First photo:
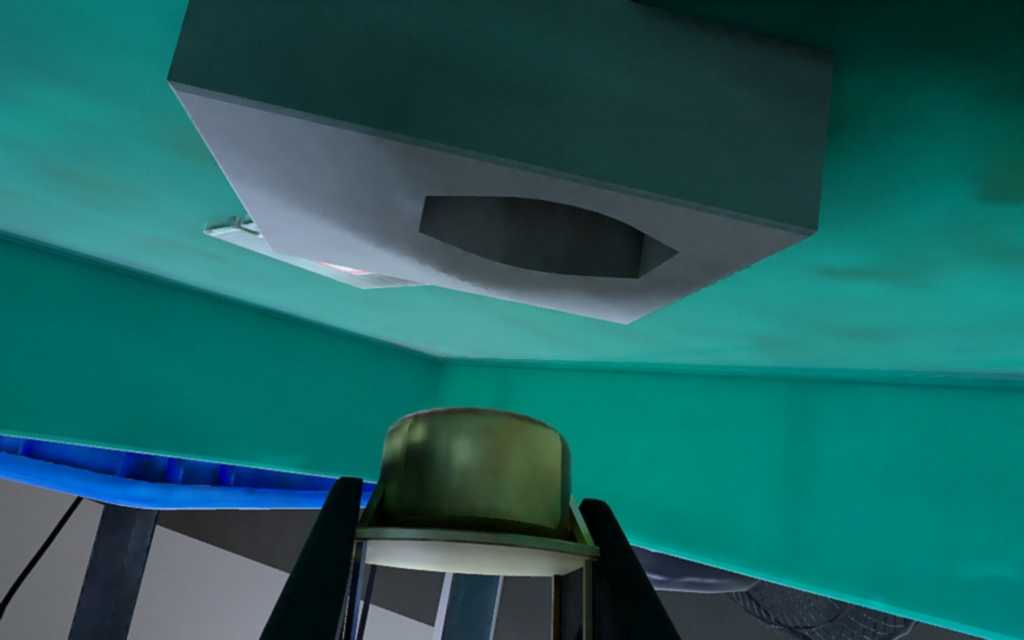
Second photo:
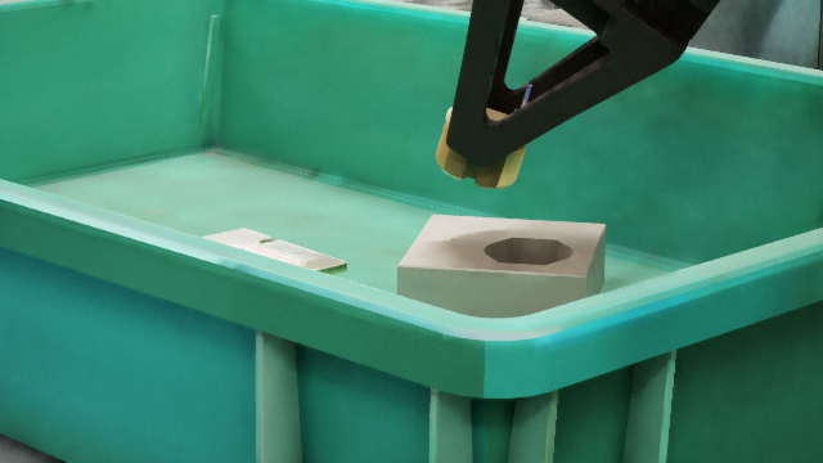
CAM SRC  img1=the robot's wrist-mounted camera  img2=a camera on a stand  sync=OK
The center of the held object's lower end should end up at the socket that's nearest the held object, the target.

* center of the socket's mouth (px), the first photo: [542, 241]
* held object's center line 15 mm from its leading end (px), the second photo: [487, 131]
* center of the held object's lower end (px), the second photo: [473, 174]
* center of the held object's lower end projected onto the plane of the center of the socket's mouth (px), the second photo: [472, 246]
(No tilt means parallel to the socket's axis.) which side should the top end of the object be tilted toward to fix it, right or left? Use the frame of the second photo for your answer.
left
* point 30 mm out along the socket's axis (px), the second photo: [530, 158]
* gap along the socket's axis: 23.7 mm
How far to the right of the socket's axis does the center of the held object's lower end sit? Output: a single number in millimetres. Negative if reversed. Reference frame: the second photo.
-17.9
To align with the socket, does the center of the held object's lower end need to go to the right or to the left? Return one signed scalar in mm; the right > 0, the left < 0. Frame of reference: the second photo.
+17.9
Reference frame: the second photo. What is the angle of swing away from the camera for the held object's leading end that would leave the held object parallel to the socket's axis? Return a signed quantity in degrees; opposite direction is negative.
-6.5
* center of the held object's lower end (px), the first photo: [477, 431]
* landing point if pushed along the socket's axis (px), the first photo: [505, 272]
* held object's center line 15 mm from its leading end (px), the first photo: [469, 540]
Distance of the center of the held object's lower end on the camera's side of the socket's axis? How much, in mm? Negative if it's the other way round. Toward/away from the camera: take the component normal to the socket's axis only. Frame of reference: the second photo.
-4.1
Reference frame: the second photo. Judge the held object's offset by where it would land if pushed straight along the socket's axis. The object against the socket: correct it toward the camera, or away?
toward the camera
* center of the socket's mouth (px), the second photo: [528, 251]
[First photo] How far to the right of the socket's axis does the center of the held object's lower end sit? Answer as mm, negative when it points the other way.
-4.1
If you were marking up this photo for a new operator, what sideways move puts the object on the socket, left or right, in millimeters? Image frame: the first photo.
Right, 4.1 mm
